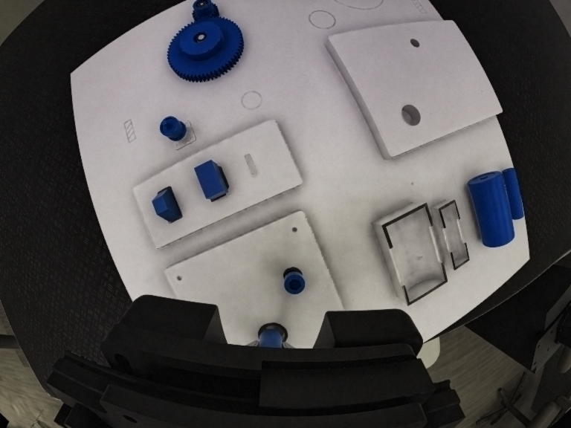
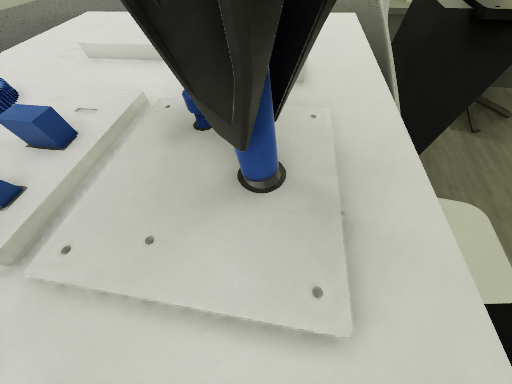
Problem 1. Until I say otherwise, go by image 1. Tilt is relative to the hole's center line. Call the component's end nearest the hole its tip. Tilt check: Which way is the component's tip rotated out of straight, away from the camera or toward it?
The tip is rotated 10° away from the camera.
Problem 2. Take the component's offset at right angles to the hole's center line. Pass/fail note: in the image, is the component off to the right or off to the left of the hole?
Off to the left
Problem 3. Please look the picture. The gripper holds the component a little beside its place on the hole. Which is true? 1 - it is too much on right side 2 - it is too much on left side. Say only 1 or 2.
2
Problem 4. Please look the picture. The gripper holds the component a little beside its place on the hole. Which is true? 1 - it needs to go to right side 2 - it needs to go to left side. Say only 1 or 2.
1
